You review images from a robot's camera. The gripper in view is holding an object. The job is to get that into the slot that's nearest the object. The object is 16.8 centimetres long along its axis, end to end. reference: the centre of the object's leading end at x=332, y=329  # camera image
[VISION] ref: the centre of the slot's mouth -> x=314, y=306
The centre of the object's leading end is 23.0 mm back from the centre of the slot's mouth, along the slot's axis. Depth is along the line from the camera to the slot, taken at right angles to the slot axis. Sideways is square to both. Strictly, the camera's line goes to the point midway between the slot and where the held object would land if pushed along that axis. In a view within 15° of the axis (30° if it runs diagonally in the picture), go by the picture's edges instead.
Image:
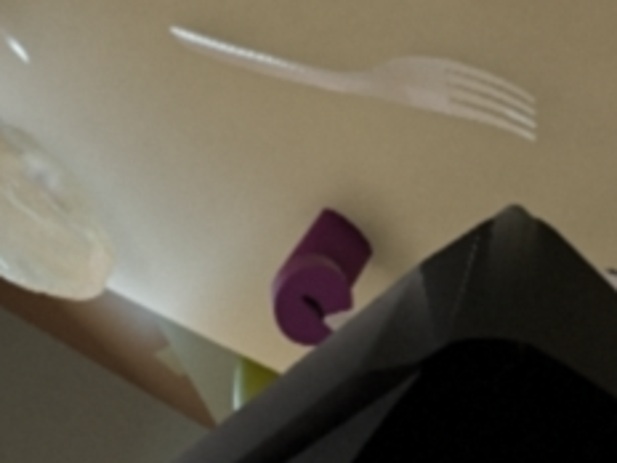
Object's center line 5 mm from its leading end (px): x=335, y=328
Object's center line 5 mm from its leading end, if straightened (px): x=335, y=335
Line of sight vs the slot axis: 22°

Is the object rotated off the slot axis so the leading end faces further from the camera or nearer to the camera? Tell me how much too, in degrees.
Unclear from this view: probably between 12° further and 48° further. I'd look again from closer, or from another side.
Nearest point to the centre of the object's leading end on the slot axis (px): x=323, y=330

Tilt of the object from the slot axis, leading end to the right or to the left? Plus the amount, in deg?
Can't tell exactly from this view: somewhere between 34° left and 0°. A closer look or another angle would help.

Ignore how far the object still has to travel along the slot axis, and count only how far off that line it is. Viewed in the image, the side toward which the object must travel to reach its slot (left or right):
Left

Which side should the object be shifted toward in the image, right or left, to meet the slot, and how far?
Left, 3.0 mm
